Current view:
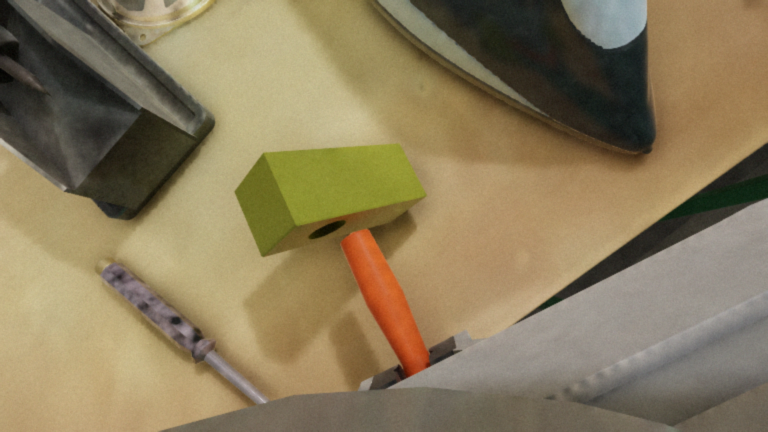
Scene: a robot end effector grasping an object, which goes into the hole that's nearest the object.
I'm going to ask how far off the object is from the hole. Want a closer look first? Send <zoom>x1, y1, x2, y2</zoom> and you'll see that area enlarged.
<zoom>260, 170, 470, 380</zoom>
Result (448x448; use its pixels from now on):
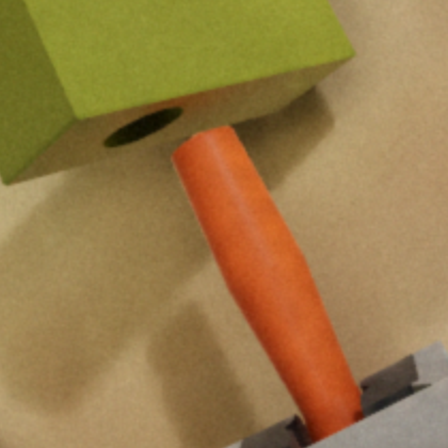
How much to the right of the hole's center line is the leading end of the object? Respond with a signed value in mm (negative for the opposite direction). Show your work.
Leading end at (196, 133), hole at (143, 127)
Gap along the axis ≈ 4.6 mm
Pushed straight in, it lands at (185, 109)
Its miss has a component of 45.6 px to the right
Scale that way ≈ 5.79 px/mm
Offset = 45.6 / 5.79 = 7.9 mm
So: 7.9
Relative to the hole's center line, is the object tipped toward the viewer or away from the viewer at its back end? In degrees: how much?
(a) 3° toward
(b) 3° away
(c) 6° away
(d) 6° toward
a
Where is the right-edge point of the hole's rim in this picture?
(183, 109)
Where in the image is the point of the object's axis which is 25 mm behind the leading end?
(261, 262)
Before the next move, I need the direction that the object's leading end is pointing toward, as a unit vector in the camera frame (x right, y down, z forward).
[-0.45, -0.86, 0.25]
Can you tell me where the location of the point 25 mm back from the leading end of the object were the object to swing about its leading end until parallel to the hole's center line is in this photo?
(259, 264)
